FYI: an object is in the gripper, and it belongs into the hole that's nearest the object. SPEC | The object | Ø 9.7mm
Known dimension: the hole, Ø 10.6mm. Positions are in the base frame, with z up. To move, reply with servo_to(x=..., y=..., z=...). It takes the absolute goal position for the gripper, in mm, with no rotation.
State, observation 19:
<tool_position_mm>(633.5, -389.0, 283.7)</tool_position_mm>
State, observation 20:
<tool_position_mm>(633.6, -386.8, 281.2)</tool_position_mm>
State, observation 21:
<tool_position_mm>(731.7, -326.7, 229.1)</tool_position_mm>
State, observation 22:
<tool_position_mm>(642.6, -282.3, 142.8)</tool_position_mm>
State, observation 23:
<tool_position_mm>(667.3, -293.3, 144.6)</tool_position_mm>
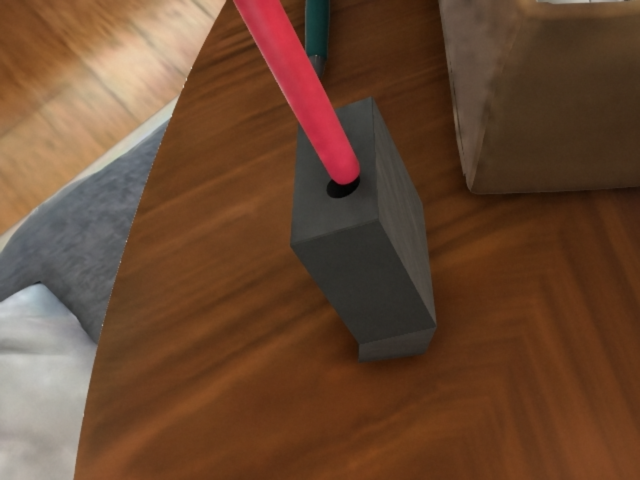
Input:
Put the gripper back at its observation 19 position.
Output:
servo_to(x=633.5, y=-389.0, z=283.7)
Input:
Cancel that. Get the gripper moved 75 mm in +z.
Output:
servo_to(x=667.3, y=-293.3, z=219.6)
